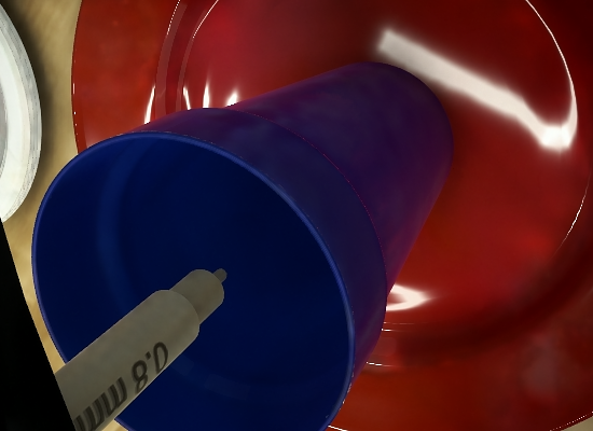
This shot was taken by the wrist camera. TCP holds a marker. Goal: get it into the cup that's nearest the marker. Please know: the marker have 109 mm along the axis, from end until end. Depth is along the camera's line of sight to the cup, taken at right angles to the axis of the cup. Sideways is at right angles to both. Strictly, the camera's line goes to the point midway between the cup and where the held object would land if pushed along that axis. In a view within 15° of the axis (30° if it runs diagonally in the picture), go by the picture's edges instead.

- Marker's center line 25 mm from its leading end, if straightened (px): (159, 328)
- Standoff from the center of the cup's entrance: 13 mm
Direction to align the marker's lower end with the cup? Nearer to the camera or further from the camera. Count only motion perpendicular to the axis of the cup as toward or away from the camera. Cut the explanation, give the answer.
Further
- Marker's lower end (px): (223, 272)
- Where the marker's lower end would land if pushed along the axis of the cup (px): (251, 248)
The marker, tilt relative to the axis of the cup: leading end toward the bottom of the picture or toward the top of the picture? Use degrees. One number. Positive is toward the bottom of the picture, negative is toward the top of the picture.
0
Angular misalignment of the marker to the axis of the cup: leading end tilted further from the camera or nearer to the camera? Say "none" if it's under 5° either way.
none
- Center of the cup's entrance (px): (179, 310)
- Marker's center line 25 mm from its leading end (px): (160, 329)
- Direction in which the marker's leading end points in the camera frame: [0.43, -0.35, 0.83]
